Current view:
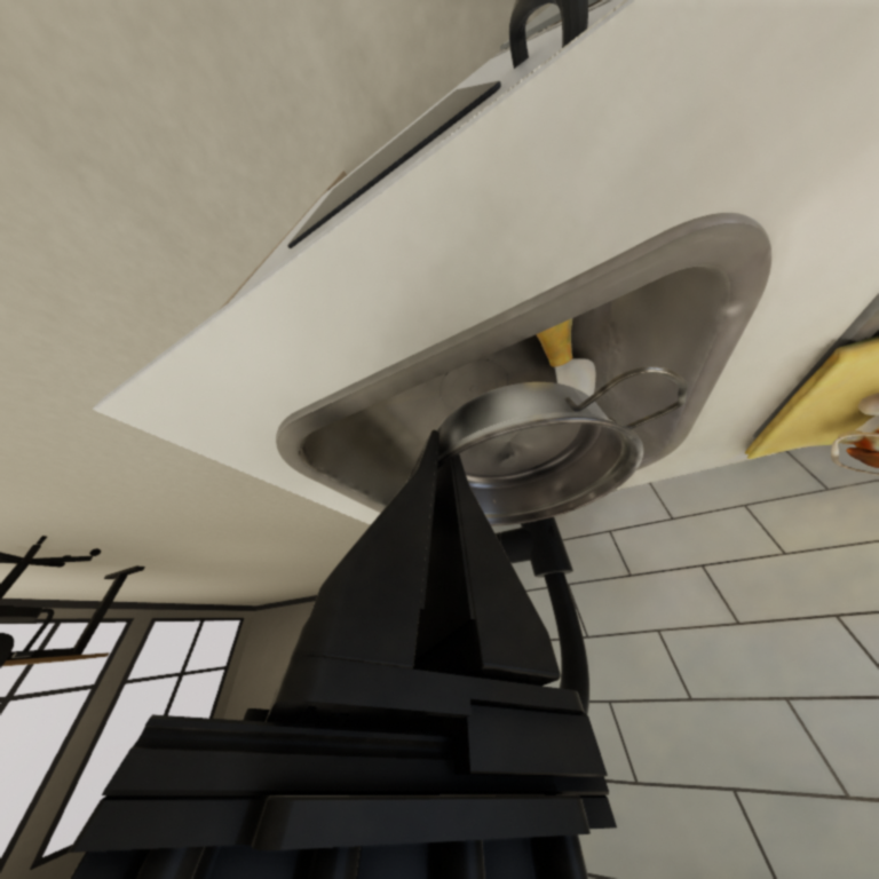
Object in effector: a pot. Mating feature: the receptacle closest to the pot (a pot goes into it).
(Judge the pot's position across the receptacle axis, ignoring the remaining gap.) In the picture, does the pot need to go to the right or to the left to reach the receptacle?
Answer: It needs to go to the left.
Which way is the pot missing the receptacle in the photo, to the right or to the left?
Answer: It's missing it to the right.
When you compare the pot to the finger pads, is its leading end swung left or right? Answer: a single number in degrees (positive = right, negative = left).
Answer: -11
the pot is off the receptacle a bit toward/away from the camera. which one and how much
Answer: toward, 32.7 mm
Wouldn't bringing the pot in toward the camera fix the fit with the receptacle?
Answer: No
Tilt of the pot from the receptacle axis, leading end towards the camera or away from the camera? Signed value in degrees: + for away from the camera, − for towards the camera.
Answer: 1
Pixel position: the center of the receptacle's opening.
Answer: [495, 457]
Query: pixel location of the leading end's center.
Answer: [509, 440]
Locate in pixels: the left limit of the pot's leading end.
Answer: [438, 458]
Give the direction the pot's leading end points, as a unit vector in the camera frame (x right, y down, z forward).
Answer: [-0.07, -0.79, 0.61]
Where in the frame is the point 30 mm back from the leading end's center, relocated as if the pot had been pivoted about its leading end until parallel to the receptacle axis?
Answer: [524, 490]
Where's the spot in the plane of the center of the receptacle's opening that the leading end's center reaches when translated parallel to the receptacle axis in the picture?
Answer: [504, 425]
